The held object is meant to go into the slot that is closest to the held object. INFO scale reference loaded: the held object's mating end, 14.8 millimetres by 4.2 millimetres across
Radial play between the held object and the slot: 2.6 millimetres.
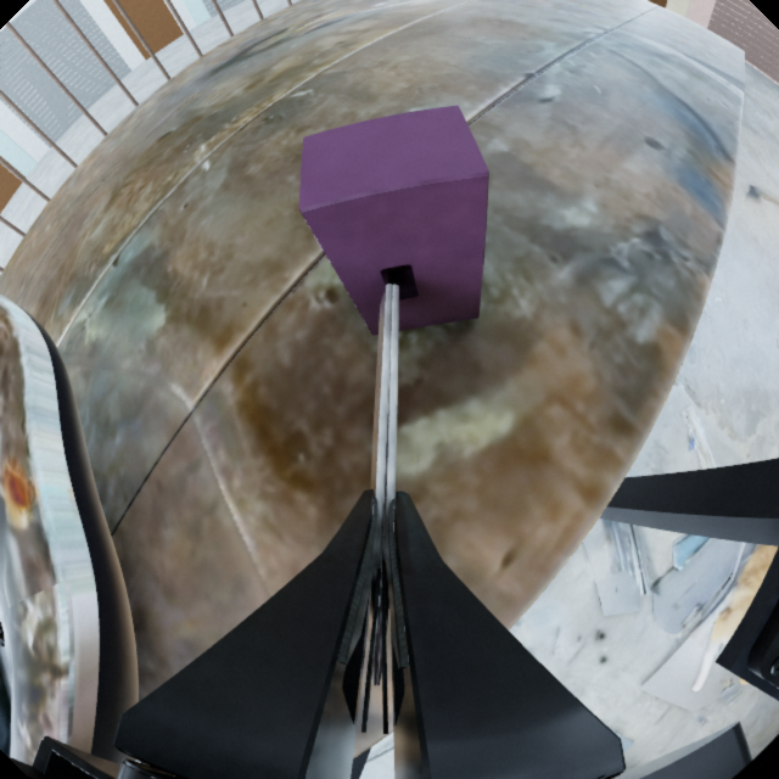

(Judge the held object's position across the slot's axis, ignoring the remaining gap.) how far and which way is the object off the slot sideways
4 mm left
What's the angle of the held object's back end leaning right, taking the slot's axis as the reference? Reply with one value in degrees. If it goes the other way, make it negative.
-8
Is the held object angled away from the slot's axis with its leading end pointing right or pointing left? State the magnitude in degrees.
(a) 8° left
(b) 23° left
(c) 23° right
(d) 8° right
d
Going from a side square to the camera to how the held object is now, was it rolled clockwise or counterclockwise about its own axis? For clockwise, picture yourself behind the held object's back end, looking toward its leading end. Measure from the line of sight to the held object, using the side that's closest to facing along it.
Clockwise
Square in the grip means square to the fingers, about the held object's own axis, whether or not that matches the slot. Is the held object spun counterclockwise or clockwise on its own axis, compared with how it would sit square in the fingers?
Clockwise
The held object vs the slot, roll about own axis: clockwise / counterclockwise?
Clockwise
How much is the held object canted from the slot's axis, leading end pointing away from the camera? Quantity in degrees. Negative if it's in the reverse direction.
0
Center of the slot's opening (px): [400, 284]
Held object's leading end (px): [389, 295]
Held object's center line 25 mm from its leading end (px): [386, 371]
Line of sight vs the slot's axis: 58°
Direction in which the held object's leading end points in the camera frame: [0.03, -0.96, 0.26]
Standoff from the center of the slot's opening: 4 mm
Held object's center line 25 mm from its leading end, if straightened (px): [398, 370]
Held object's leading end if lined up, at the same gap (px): [401, 293]
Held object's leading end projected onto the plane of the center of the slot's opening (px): [387, 285]
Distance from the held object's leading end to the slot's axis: 4 mm
